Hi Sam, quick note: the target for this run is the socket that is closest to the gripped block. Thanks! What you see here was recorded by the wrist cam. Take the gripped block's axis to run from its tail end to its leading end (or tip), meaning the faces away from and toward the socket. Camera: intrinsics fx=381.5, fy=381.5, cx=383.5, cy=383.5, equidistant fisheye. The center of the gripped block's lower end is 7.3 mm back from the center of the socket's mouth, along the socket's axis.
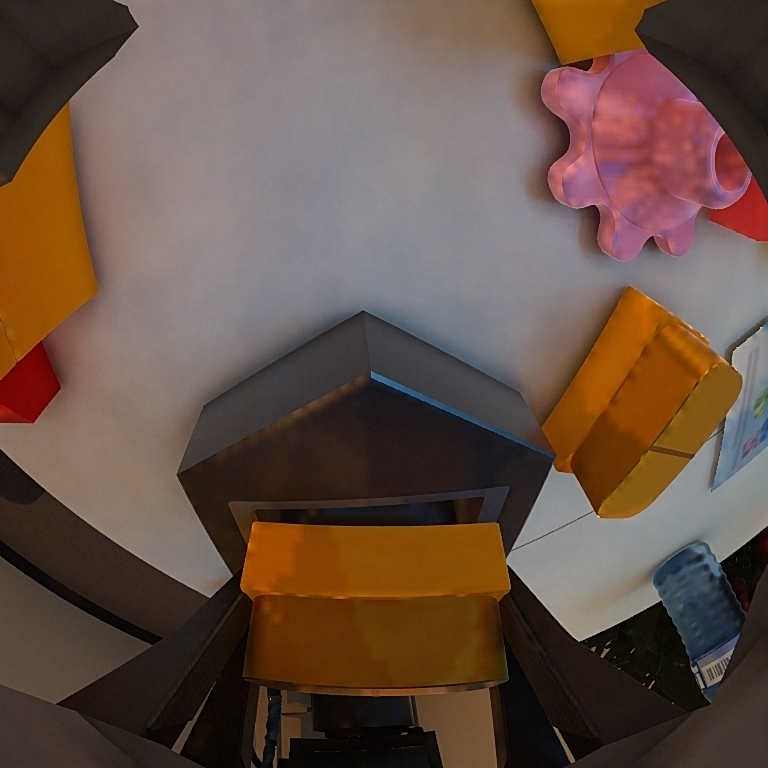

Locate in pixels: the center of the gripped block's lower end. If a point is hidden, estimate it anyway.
[375, 551]

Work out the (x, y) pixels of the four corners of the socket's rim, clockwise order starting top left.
[253, 509], [485, 496], [465, 553], [276, 565]

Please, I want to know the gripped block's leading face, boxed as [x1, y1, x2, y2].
[252, 520, 499, 568]

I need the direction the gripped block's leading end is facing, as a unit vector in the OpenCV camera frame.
[-0.01, -0.64, 0.77]

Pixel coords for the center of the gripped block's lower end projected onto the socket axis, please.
[373, 558]

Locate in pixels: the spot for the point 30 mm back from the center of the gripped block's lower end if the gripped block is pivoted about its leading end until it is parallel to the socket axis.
[386, 654]

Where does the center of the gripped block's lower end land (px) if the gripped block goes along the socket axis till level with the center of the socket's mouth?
[373, 530]

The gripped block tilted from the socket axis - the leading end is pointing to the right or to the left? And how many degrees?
right, 5 degrees

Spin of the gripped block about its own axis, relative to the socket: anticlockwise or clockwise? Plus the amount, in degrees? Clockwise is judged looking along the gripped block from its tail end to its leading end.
anticlockwise, 1 degree

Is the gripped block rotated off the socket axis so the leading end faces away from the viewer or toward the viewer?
toward

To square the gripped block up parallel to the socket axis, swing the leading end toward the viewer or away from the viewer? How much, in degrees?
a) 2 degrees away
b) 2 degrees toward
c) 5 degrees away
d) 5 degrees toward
c

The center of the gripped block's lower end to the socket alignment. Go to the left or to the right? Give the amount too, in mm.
left, 0.8 mm

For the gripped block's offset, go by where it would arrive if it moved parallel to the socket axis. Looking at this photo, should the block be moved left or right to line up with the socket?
It should be moved left.

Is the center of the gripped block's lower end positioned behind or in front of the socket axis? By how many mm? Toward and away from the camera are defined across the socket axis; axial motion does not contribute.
in front, 3.9 mm
